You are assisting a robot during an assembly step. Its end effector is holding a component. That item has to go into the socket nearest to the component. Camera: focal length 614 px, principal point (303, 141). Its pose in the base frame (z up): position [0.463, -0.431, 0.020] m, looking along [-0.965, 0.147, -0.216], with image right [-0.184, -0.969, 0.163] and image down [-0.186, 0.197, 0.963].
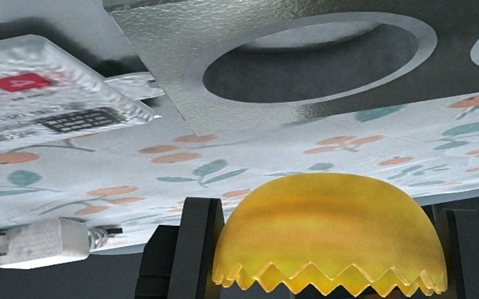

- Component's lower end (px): (330, 184)
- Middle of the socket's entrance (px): (310, 68)
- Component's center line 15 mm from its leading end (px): (328, 256)
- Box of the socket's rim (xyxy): [202, 21, 418, 102]
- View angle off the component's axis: 77 deg
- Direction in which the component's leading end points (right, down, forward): [0.04, -0.95, 0.30]
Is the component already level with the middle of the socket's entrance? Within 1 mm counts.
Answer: No
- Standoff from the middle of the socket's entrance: 26 mm
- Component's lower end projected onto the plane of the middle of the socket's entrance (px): (310, 71)
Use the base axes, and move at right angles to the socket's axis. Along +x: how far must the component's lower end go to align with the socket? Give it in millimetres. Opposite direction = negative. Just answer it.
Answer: 2
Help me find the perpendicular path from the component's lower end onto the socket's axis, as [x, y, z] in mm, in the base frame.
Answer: [2.0, -0.4, 0.0]
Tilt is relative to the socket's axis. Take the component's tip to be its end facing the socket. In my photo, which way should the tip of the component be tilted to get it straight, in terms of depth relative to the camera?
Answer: Toward the camera
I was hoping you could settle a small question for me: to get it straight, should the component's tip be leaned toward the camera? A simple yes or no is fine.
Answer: Yes
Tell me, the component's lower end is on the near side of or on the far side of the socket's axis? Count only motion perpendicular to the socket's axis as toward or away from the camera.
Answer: Far side
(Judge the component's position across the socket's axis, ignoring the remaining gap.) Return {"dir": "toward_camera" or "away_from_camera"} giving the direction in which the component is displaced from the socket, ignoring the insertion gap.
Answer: {"dir": "away_from_camera"}
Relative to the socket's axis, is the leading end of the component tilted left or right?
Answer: Right
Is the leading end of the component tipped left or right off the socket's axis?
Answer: Right
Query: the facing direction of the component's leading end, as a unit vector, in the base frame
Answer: [-0.12, -0.18, -0.98]
